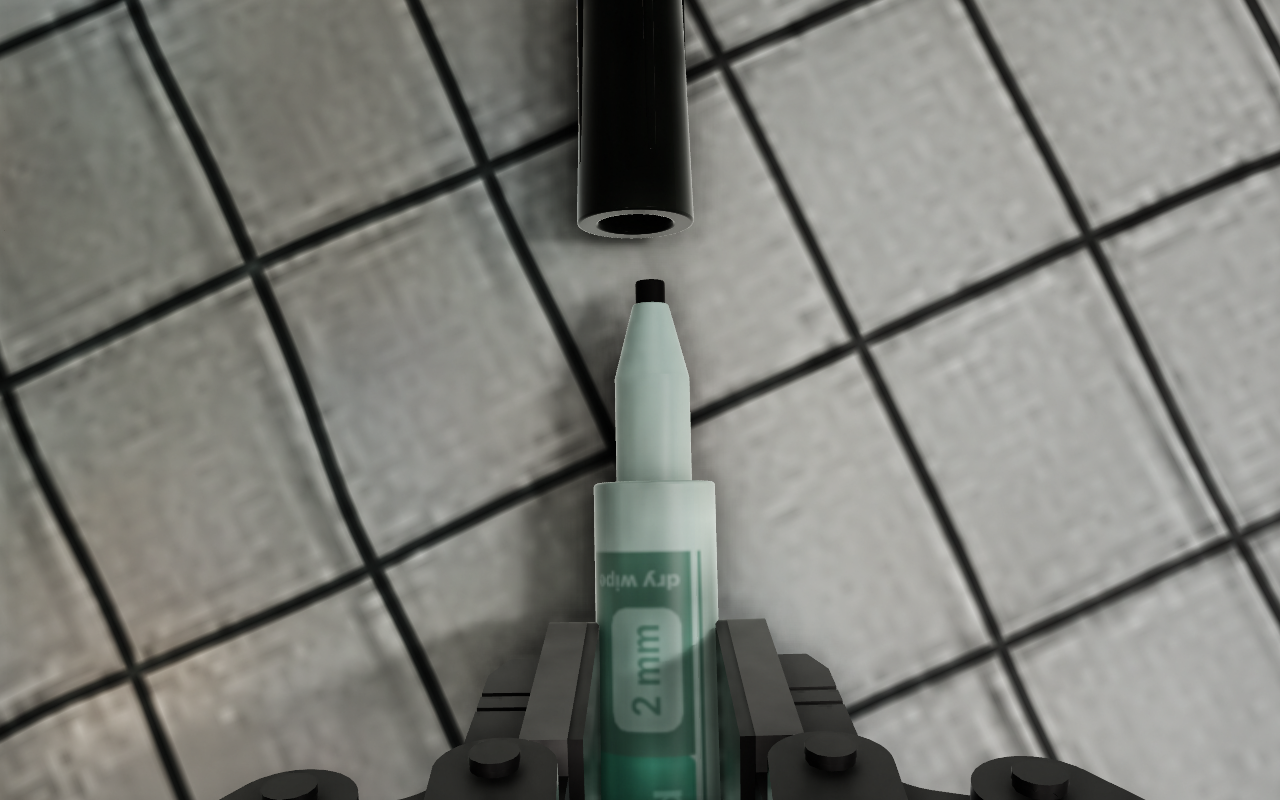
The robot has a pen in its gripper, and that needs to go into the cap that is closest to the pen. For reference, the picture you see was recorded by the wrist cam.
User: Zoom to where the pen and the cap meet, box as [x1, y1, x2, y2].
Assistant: [470, 150, 850, 530]
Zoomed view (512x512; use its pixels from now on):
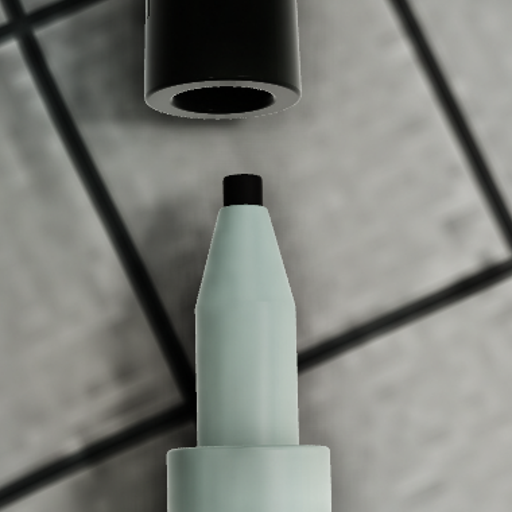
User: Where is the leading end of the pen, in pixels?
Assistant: (242, 177)
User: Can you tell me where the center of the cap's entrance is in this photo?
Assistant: (223, 100)
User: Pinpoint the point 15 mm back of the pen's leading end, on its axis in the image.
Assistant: (245, 326)
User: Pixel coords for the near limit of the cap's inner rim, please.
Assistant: (222, 87)
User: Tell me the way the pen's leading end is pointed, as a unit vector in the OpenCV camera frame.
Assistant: [-0.02, -0.99, 0.11]
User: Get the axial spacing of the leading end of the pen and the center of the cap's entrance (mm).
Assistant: 8
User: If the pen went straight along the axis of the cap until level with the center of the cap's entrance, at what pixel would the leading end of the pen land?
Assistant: (240, 100)
